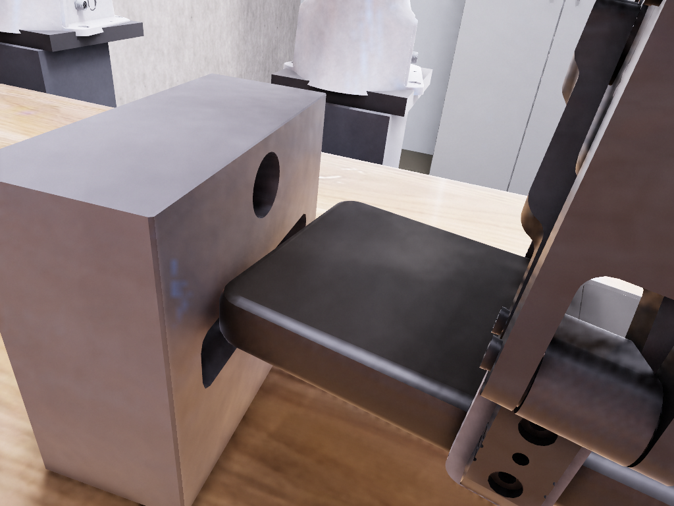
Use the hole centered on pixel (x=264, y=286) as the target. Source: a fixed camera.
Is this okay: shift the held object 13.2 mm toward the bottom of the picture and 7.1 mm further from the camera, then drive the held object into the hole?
Not yet. Swing the held object's rear end 8° toward the top of the picture and 8° further from the camera, pivoting on its leading end. Then make that move, and push it straight in.
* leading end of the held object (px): [287, 253]
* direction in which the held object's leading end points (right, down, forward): [-0.88, -0.34, 0.34]
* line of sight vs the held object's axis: 65°
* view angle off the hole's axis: 72°
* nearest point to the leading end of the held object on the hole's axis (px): [283, 291]
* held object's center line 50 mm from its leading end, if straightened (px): [430, 288]
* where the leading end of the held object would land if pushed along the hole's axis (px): [267, 248]
